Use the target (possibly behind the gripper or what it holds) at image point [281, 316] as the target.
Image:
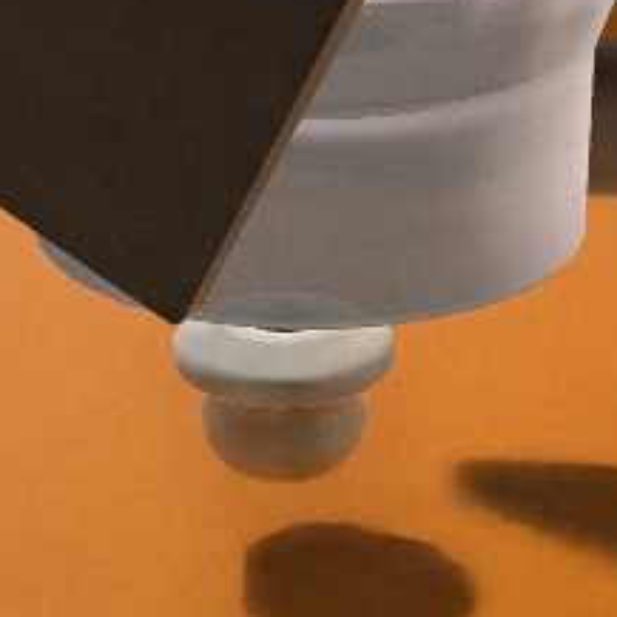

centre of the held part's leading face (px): (312, 217)
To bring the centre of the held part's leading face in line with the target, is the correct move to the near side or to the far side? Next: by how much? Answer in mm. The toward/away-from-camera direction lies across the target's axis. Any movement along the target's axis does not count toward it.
1 mm to the near side
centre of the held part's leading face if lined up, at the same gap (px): (281, 221)
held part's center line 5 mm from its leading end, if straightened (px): (312, 155)
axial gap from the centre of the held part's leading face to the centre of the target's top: 8 mm
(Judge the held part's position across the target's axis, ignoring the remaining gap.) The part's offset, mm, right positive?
2 mm
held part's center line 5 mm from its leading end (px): (312, 155)
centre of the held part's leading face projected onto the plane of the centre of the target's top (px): (312, 312)
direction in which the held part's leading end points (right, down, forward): [-0.02, 0.95, 0.30]
